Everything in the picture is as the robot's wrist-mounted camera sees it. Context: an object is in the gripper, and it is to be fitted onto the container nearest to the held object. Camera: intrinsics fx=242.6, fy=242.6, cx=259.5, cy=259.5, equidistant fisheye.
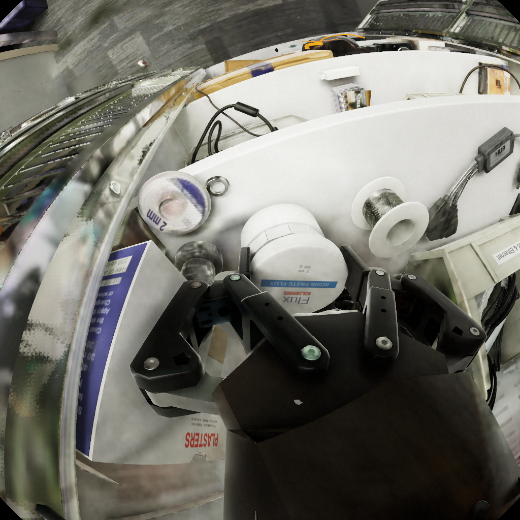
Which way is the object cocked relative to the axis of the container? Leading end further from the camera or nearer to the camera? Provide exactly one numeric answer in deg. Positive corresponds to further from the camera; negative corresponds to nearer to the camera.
9
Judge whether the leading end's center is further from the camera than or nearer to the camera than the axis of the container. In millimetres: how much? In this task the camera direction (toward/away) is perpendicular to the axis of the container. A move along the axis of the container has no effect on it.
Nearer, 1.4 mm
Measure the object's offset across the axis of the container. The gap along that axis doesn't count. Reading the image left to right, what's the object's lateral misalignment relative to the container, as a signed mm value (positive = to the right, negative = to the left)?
+3.6 mm
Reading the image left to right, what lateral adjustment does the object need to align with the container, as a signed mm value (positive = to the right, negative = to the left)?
-3.6 mm
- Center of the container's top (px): (288, 264)
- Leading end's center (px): (296, 272)
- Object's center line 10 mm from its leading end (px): (299, 283)
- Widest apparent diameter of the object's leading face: 96 px
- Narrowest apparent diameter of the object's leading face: 69 px
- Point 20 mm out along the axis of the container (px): (295, 287)
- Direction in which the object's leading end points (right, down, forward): [-0.04, -0.65, 0.76]
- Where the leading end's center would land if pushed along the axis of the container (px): (293, 261)
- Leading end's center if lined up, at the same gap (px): (292, 275)
